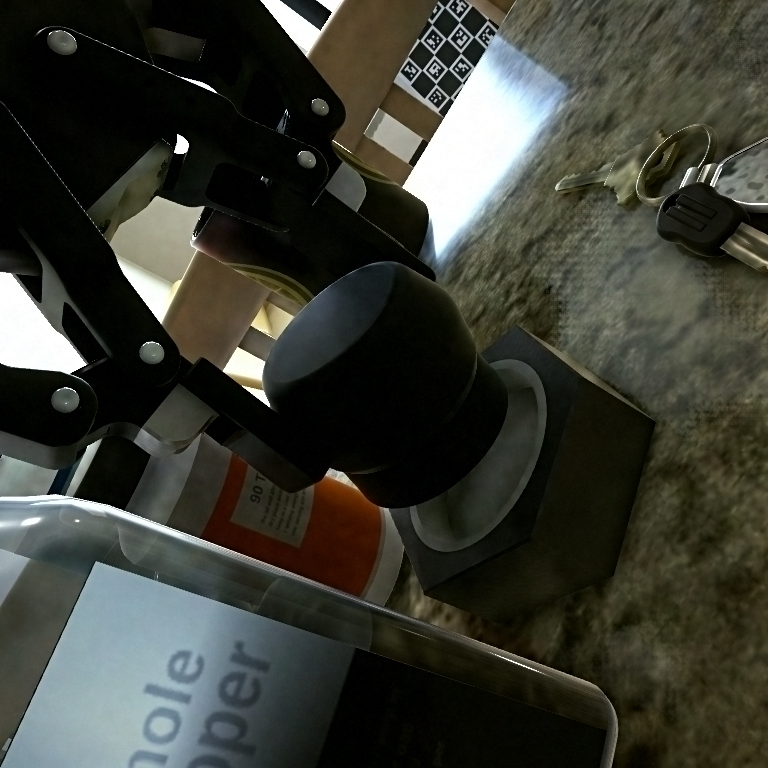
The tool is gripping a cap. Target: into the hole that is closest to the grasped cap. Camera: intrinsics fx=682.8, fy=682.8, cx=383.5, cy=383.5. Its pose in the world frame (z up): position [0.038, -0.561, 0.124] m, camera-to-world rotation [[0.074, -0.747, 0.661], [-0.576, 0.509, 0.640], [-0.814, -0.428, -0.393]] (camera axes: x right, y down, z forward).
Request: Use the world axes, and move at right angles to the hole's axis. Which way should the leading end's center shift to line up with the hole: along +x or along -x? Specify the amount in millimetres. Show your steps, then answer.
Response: Move toward the bottom of the picture ≈ -0.6 mm, along [-0.72, 0.69, 0.00]
Move to the far side ≈ -3.3 mm, along [0.69, 0.72, 0.00]
x: -0.6 × -0.72 + -3.3 × 0.69 = -1.8 mm
Final answer: -x, 1.8 mm

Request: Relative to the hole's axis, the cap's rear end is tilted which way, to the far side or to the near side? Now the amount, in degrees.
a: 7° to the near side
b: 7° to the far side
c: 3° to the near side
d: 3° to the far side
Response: a

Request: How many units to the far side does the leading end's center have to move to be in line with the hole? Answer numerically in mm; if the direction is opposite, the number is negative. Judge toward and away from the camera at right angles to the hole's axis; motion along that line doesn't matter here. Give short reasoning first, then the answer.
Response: Leading end at [430, 433], hole at [471, 451]
Gap along the axis ≈ 11.8 mm
Pushed straight in, it lands at [464, 450]
Its miss has a component of 6.5 px to the far side
Scale that way ≈ 1.99 px/mm
Offset = 6.5 / 1.99 = 3.3 mm
Final answer: -3.3

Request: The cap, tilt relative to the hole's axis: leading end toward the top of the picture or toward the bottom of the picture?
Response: Down

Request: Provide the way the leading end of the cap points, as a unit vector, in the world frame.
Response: [-0.14, 0.28, -0.95]

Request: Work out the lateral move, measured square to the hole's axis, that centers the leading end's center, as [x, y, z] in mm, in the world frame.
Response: [-1.8, -2.8, 0.0]

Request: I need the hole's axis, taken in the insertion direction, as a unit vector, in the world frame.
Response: [0.00, 0.00, -1.00]

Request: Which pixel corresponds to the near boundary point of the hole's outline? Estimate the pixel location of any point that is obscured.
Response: [522, 477]

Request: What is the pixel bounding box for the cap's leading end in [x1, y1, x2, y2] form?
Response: [359, 366, 508, 509]

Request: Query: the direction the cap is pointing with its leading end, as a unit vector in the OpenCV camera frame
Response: [0.60, 0.65, 0.46]

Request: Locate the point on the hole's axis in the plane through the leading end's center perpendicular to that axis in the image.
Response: [436, 433]

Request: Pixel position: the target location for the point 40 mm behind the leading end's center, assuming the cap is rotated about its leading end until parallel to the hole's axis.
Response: [299, 367]
